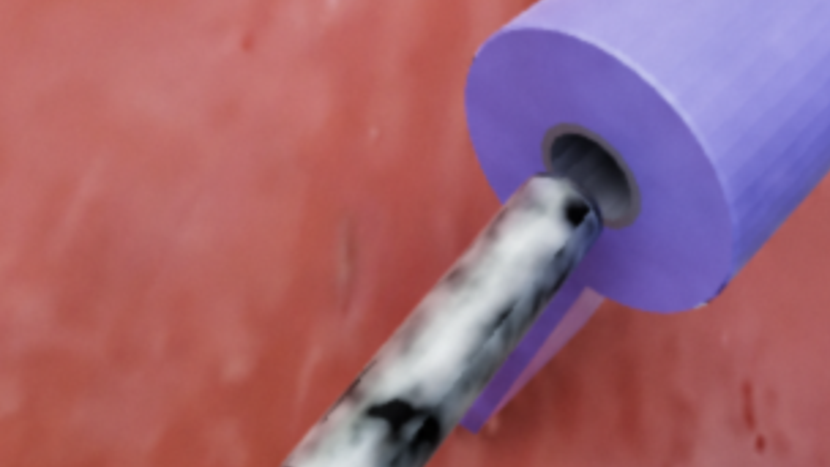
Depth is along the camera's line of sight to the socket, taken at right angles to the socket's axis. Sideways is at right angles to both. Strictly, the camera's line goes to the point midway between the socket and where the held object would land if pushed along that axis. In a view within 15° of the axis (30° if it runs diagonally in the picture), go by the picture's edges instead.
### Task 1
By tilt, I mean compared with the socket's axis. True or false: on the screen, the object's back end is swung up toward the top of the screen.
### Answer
False
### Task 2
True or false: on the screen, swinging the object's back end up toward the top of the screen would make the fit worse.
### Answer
False
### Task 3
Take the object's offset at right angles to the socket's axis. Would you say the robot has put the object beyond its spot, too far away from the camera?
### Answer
Yes
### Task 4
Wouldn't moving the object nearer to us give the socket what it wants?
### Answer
Yes
